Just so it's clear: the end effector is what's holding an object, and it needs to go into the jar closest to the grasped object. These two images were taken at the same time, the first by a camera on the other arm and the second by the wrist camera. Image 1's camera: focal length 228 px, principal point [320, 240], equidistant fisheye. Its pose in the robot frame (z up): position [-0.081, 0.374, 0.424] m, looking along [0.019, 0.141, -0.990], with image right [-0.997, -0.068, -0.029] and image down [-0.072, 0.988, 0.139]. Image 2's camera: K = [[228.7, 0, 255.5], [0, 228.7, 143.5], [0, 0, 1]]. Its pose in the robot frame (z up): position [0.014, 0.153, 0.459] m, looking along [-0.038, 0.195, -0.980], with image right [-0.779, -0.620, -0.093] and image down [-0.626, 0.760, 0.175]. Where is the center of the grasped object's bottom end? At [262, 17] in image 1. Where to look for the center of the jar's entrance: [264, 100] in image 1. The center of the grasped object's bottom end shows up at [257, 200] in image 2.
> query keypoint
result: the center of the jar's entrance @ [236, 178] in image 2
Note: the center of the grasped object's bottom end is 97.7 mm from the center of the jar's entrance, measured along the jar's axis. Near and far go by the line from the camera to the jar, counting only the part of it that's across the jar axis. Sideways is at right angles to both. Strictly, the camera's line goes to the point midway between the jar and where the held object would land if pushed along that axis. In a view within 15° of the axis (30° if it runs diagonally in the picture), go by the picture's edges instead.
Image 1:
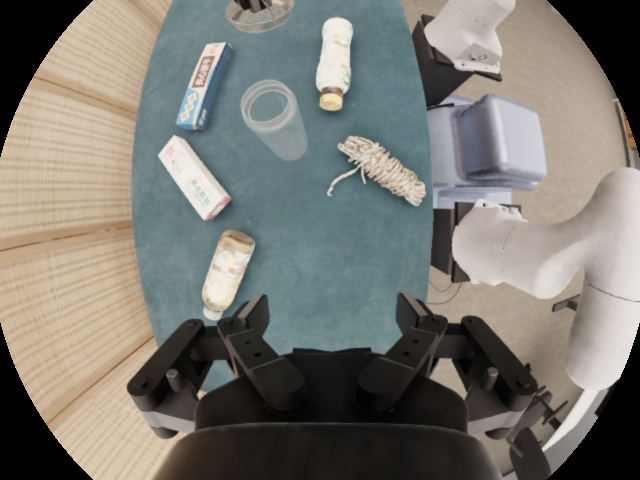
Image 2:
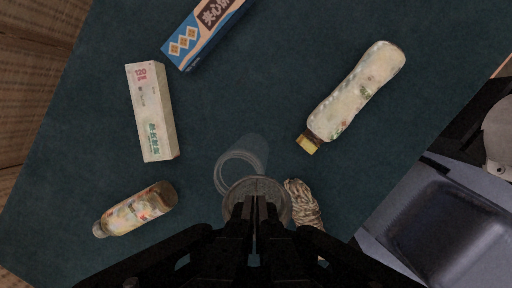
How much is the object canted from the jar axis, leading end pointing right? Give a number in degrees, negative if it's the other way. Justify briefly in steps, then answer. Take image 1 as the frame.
Leading end at [262, 17]
10 mm back along its center line: [260, 8]
If it were straight, that would be at [259, 9]
The difference has a component of 1.3 px right
At about 1.33 px/mm, that's 1.3 / 1.33 = 1.0 mm
Its rear end leans asin(1.0 / 10) = 6° that way, so its leading end points left
Final answer: -6
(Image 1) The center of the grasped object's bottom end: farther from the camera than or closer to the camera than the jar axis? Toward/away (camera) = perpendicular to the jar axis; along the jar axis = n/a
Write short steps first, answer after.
Image 1: leading end at [262, 17], jar at [264, 100]
Image 2: leading end at [257, 200], jar at [236, 178]
Let g be the gap along the axis, d the offset away from image 1's camera, and s the offset to the right in image 1
s ≈ 30.4 mm
In image 1 it looks 67.5 mm out along the axis: 0.52 g + 0.85 d - 0.09 s = 67.5
In image 2 it looks 7.0 mm out along the axis: 0.36 g - 0.89 d - 0.26 s = 7.0
Solving: g = 97.8 mm, d = 22.8 mm
Final answer: Farther
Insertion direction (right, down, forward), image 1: [0.03, -0.14, 0.99]
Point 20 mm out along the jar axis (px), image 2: [233, 184]
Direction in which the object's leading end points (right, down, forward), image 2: [0.00, -0.20, 0.98]
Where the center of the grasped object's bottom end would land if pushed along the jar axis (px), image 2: [264, 166]
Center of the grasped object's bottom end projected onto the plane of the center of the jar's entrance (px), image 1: [282, 75]
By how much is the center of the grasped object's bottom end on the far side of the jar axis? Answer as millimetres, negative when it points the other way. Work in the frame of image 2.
-27.6
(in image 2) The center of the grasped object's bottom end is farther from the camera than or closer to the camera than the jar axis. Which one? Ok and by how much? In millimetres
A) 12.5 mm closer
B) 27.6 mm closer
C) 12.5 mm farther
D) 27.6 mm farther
B
